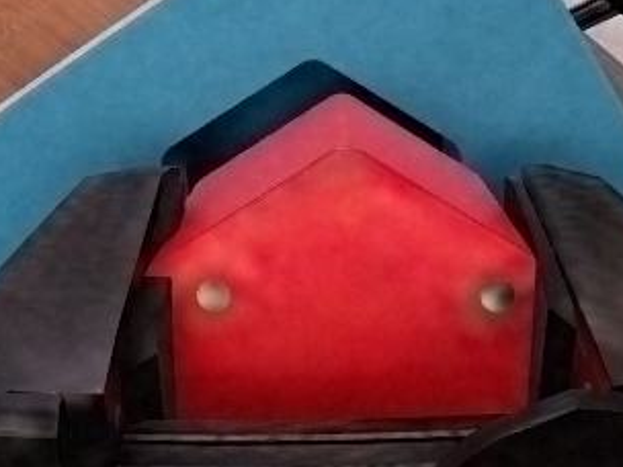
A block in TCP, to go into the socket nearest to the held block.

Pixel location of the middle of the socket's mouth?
[317, 231]

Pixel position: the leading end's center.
[344, 261]

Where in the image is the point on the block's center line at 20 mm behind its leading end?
[347, 310]

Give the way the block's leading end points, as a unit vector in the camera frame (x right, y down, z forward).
[-0.08, -0.14, 0.99]

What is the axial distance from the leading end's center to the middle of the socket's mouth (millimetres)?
6

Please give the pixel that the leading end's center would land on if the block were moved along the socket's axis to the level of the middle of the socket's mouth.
[343, 244]

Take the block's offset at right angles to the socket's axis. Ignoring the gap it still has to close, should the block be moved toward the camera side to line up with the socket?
Yes

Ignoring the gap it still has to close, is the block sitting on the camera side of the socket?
No

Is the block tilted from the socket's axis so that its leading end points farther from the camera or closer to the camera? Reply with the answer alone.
farther

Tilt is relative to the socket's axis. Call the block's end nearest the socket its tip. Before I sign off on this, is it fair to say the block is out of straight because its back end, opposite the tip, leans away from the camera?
No

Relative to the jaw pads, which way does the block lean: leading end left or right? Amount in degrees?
0 degrees
